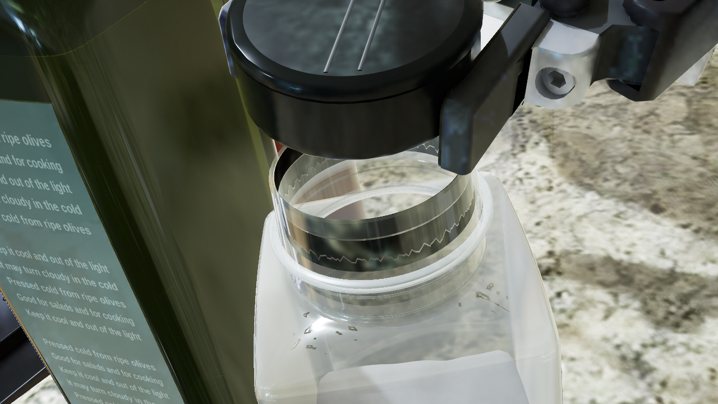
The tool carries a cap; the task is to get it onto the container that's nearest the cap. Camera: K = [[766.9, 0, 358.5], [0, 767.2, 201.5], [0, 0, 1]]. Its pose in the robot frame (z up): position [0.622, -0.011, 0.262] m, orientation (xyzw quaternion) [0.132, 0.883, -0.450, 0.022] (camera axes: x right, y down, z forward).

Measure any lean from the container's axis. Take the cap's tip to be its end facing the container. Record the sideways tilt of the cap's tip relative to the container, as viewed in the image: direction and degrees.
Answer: Left, 3°

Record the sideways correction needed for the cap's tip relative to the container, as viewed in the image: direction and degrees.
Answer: Right, 3°

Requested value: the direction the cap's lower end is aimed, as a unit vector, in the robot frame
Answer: [0.03, -0.22, -0.97]

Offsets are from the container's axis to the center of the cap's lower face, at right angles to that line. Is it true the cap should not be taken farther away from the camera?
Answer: Yes

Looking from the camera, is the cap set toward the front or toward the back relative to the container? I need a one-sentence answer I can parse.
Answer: It is set toward the back.

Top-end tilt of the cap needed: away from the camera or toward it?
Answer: The top end needs tilting 12° away from the camera.

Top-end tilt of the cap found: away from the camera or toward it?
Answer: The top end is tilted 12° toward the camera.

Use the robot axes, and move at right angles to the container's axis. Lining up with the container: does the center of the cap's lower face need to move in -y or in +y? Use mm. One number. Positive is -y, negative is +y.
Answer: -7.4

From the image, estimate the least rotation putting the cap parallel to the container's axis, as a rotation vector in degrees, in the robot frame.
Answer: [13, 2, 0]

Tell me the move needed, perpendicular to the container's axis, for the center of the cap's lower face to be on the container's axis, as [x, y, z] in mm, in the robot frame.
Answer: [2.3, 7.4, 0.0]

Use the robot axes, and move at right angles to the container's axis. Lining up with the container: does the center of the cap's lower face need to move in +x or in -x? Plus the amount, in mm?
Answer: 2.3 mm +x

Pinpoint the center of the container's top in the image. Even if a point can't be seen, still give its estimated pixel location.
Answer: (368, 157)

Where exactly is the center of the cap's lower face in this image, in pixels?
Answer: (359, 75)

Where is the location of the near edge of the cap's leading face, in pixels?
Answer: (373, 160)

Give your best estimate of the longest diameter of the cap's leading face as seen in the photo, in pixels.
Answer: 239

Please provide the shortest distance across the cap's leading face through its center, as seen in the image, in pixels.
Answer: 155

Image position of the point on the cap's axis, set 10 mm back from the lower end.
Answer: (356, 40)

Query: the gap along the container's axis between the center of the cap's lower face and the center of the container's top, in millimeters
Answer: 17.4

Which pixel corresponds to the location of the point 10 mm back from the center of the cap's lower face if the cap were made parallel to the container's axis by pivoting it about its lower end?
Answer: (352, 35)

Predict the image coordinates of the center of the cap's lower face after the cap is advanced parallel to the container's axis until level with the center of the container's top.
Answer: (371, 139)

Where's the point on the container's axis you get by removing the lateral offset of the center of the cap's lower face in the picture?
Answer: (357, 92)
